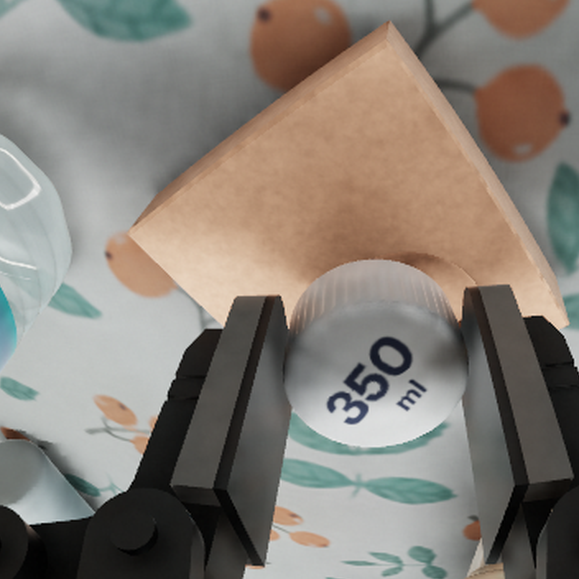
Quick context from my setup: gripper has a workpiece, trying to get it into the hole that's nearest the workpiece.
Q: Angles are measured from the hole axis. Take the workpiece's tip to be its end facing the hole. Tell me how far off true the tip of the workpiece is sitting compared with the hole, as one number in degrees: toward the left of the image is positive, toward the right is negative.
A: 7.4°

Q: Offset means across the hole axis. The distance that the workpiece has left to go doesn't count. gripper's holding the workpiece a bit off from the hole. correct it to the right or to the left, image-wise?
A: to the right

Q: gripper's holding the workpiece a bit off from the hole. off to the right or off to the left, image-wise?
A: to the left

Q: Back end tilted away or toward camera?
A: toward

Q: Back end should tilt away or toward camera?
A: away

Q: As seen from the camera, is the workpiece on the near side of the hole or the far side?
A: near
